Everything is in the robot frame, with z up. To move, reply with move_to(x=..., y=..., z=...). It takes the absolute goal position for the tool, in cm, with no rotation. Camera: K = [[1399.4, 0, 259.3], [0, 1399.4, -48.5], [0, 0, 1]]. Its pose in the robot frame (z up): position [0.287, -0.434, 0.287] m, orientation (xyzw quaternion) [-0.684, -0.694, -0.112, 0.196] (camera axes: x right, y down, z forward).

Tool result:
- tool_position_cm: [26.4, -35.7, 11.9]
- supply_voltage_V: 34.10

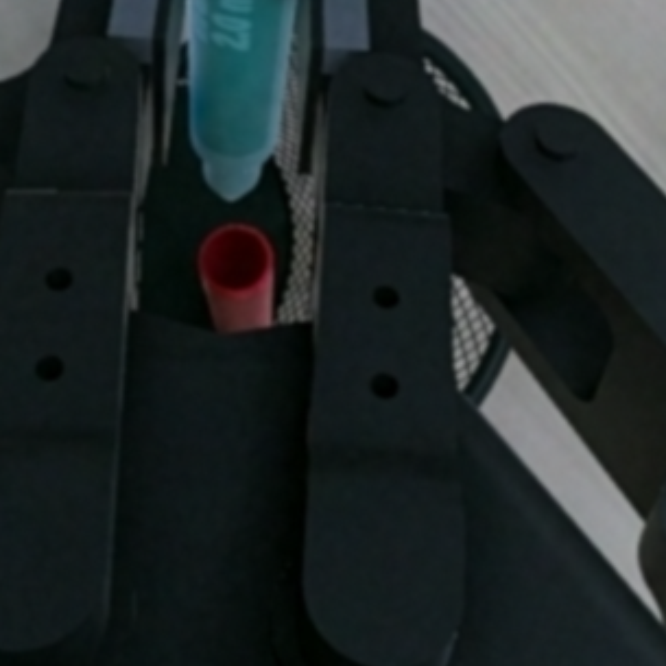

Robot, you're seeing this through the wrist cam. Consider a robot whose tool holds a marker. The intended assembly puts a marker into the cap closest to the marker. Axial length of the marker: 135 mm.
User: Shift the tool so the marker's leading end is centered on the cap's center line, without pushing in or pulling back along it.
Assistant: move_to(x=26.6, y=-35.8, z=12.0)
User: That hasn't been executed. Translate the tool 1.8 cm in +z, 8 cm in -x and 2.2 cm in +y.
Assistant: move_to(x=18.4, y=-33.5, z=13.7)
